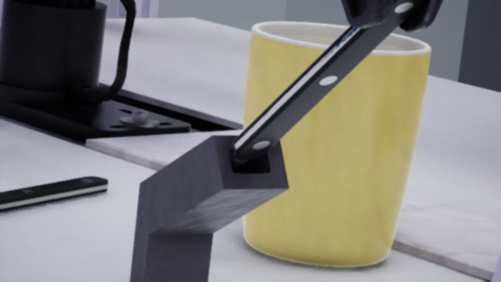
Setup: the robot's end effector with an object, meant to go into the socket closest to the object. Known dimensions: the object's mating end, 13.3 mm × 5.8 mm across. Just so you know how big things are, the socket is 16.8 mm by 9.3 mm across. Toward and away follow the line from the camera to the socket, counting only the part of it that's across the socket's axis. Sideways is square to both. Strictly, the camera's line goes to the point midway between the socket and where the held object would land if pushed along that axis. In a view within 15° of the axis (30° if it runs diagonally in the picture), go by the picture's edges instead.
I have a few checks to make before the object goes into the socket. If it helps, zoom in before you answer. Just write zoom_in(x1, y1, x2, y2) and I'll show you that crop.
zoom_in(210, 80, 340, 210)
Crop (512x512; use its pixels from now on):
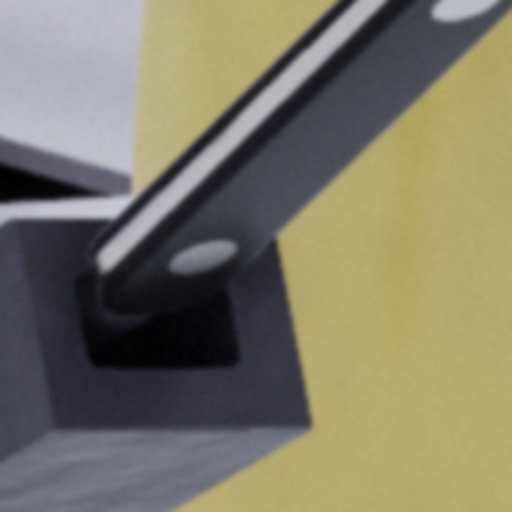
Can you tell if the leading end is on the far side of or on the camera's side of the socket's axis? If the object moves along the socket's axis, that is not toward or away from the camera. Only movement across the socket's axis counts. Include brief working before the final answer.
Leading end at (127, 293), socket at (157, 320)
Gap along the axis ≈ 0.5 mm
Pushed straight in, it lands at (125, 295)
Its miss has a component of 14.0 px towards the camera
Scale that way ≈ 8.66 px/mm
Offset = 14.0 / 8.66 = 1.6 mm
Final answer: camera's side
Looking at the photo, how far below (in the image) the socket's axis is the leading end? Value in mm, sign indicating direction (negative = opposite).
-3.6
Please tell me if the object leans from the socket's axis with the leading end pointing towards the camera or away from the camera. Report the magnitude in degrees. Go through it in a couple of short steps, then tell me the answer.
Leading end at (127, 293)
50 mm back along its center line: (406, 23)
If it were straight, that would be at (424, 106)
The difference has a component of 32.7 px away from the camera
At about 8.84 px/mm, that's 32.7 / 8.84 = 3.7 mm
Its rear end leans asin(3.7 / 50) = 4° that way, so its leading end points towards the camera
Final answer: 4° towards
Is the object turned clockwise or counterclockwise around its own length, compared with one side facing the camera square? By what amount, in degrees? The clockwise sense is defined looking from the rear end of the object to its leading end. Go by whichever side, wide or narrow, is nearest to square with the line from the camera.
33° clockwise
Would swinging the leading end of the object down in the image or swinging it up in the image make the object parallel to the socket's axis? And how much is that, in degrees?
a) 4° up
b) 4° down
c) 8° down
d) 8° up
d
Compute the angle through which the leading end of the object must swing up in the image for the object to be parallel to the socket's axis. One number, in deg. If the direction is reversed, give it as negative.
8
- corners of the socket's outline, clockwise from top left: (71, 272), (224, 272), (243, 368), (89, 369)
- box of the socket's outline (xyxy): [71, 272, 243, 369]
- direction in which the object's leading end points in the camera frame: [-0.49, 0.47, 0.73]
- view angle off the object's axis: 42°
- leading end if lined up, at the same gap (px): (160, 319)
